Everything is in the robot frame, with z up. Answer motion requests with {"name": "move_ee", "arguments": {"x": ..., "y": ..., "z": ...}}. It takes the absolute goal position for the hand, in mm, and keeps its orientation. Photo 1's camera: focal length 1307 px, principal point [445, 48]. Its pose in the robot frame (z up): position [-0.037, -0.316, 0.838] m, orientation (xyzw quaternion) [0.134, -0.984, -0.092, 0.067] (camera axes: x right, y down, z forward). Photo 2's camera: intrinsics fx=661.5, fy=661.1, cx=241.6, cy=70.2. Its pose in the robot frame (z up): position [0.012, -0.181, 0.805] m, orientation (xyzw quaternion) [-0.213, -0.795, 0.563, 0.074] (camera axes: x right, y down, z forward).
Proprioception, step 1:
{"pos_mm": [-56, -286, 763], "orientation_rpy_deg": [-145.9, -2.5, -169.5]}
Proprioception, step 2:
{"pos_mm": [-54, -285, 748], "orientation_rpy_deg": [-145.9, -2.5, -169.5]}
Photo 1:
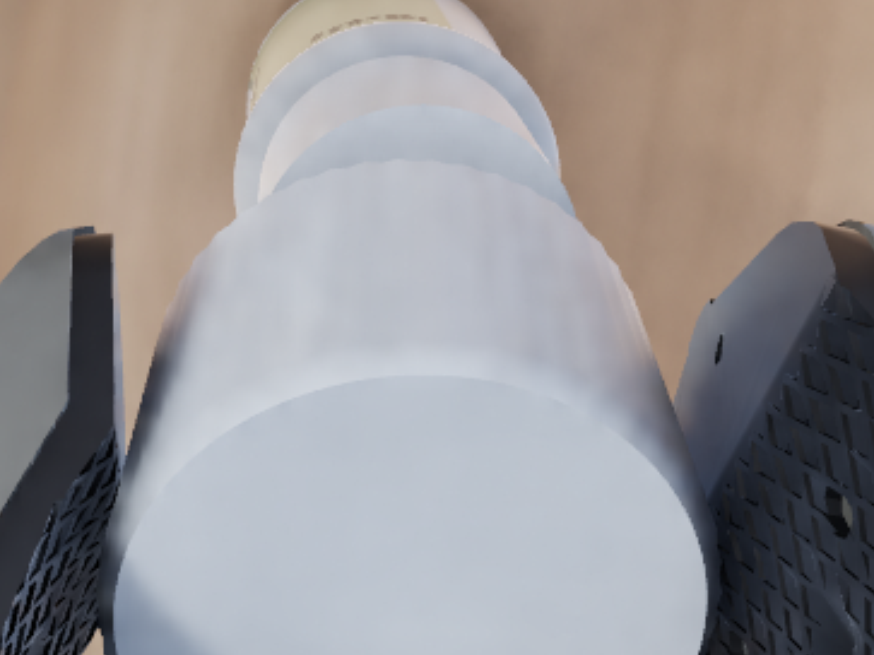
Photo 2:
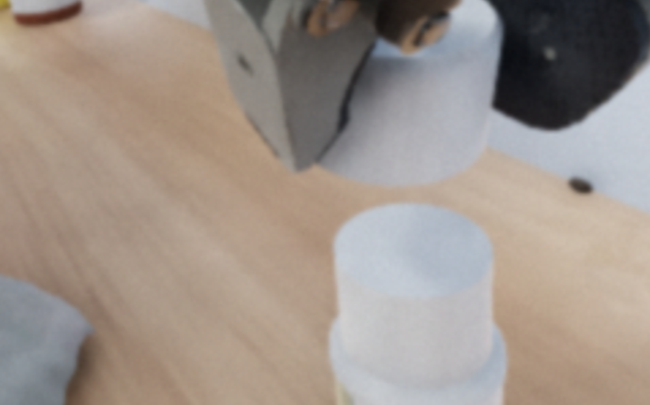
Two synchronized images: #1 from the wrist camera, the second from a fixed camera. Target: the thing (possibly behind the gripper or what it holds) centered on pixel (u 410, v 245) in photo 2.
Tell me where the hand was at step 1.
[-56, -286, 763]

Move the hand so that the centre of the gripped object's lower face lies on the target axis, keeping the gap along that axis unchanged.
{"name": "move_ee", "arguments": {"x": -58, "y": -284, "z": 748}}
